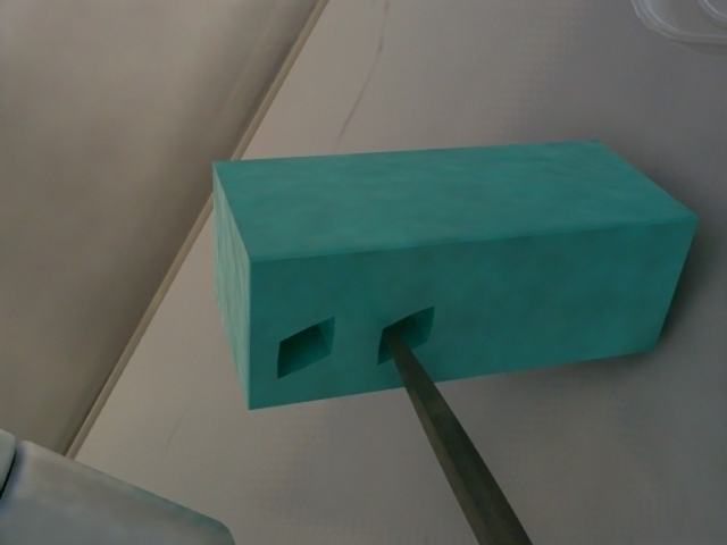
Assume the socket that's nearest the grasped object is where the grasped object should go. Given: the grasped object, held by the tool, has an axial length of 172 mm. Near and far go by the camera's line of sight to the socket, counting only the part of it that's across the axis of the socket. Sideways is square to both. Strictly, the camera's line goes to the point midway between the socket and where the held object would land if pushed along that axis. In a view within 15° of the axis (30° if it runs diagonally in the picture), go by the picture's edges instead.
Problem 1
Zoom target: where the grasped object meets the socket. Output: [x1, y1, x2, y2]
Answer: [300, 250, 530, 480]
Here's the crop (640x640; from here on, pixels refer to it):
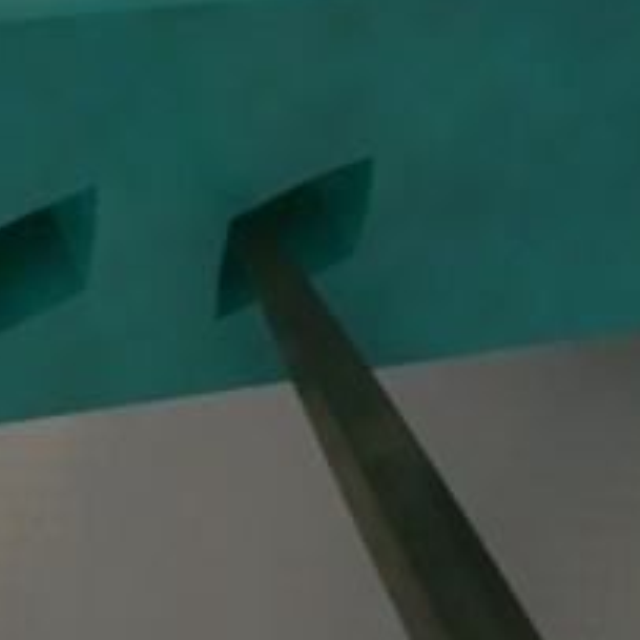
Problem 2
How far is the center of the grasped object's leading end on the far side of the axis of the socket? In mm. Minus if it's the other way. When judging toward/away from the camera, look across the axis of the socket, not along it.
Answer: -3.4
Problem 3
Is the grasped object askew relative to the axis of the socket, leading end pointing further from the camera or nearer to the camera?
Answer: Nearer
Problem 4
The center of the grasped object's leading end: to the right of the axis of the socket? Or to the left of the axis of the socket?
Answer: Left
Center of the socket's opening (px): (294, 237)
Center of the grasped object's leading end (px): (247, 228)
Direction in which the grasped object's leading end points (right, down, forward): [-0.33, -0.59, 0.74]
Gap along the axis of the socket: 0.9 mm
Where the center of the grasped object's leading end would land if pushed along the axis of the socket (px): (242, 218)
